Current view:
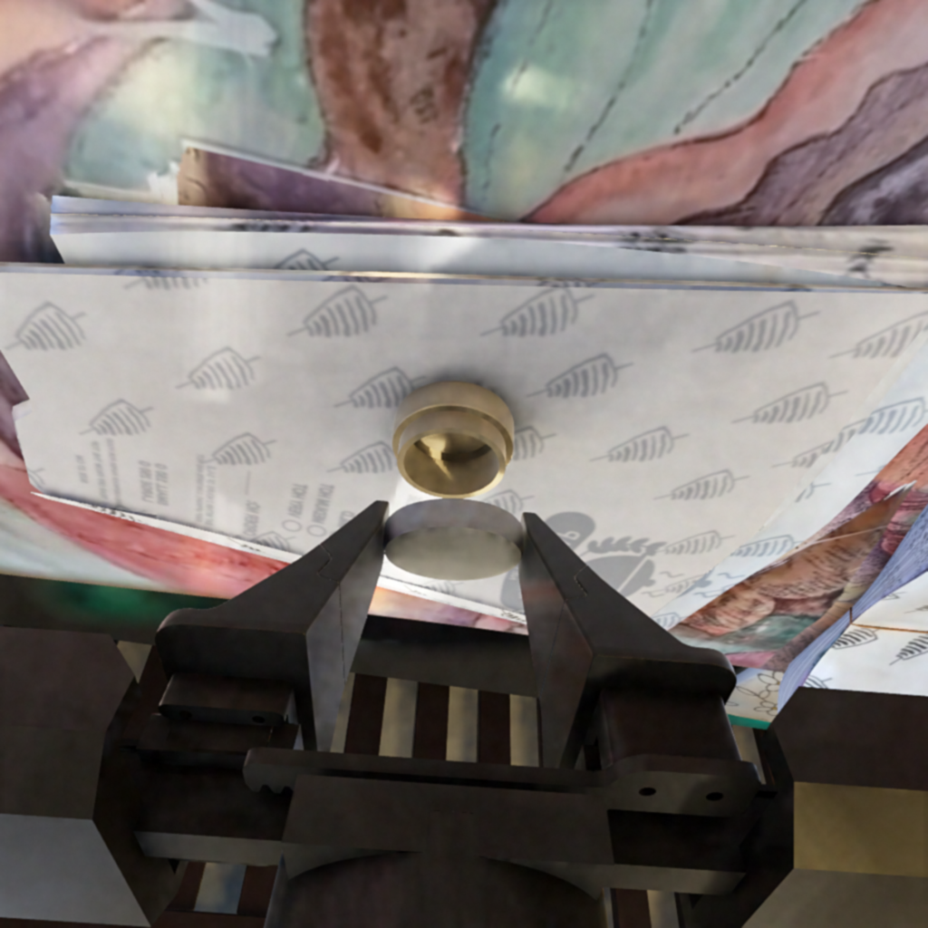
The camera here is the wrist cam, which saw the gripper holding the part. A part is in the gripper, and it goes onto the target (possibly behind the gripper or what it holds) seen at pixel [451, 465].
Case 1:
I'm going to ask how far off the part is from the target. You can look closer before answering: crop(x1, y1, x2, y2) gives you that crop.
crop(340, 370, 610, 640)
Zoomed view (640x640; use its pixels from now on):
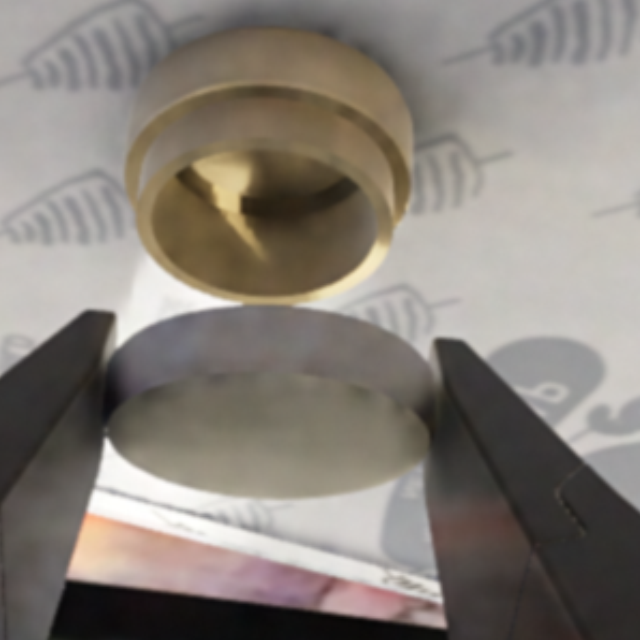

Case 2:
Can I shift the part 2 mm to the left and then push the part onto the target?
No. Tilt the part's tail end 10° nearer to the camera, pivoting on its leading end. Then make that move, and push it straight on.
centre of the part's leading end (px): (270, 379)
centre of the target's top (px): (264, 227)
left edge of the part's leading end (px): (106, 371)
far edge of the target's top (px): (260, 306)
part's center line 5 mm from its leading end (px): (269, 417)
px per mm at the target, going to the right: 7.7
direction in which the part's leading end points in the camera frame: [0.03, -0.86, 0.51]
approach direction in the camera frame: [0.03, -0.76, 0.65]
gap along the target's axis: 24 mm
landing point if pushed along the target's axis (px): (278, 228)
